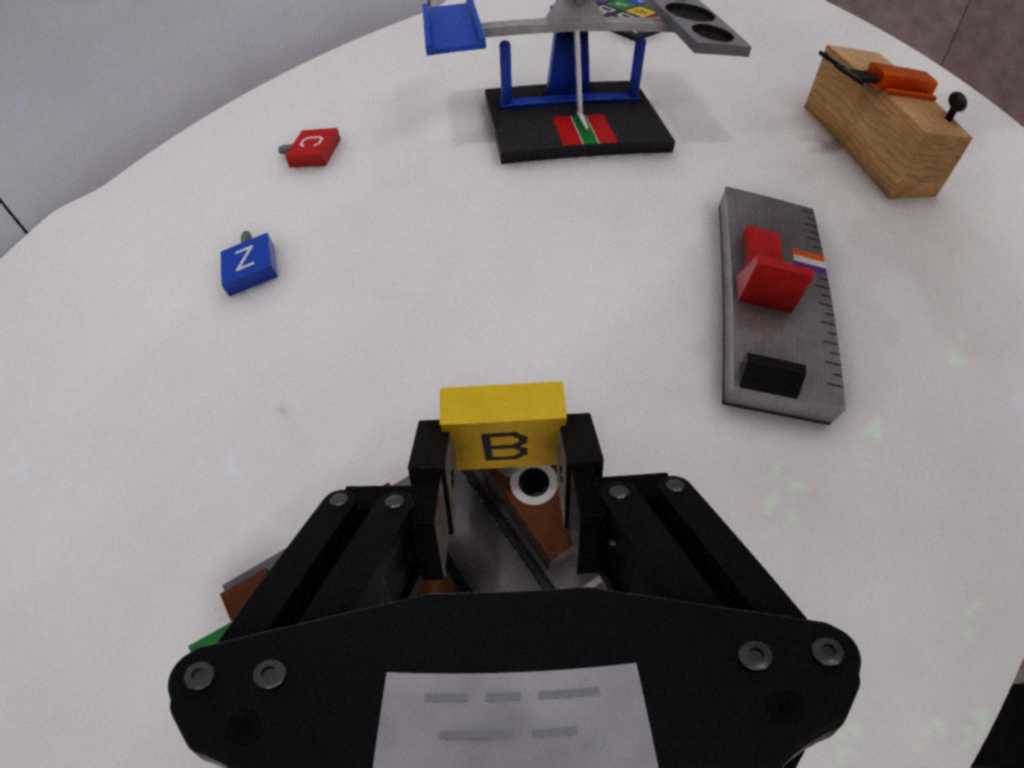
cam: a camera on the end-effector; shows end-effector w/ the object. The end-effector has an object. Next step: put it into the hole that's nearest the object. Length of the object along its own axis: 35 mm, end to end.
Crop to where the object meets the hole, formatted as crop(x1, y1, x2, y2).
crop(460, 420, 580, 540)
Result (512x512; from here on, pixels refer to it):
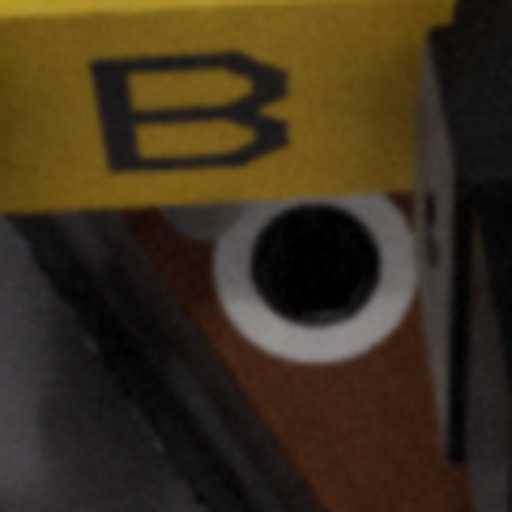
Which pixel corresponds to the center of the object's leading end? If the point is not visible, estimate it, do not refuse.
[204, 208]
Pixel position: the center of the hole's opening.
[316, 265]
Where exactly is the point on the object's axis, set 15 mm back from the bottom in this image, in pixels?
[195, 103]
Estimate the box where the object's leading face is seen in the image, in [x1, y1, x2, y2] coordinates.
[163, 171, 246, 247]
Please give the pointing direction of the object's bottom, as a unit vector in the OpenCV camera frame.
[0.03, 0.54, 0.84]
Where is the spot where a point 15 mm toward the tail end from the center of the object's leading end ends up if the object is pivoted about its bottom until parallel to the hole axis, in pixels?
[197, 119]
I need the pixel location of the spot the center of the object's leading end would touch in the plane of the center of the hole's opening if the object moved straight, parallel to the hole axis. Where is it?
[211, 283]
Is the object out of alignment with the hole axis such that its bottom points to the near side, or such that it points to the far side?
near side
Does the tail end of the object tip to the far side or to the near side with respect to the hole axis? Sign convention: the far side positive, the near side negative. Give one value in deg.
+3.6
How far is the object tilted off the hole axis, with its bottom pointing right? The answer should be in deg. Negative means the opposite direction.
+0.4
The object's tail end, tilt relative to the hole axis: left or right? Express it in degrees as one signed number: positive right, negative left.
-0.4
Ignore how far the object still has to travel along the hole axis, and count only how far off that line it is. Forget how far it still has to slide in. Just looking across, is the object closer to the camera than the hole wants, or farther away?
closer
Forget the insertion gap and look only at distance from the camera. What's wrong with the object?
Too close to the camera.
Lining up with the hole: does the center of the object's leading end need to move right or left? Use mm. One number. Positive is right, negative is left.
+7.2
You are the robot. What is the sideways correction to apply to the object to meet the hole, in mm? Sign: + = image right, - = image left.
+7.2 mm
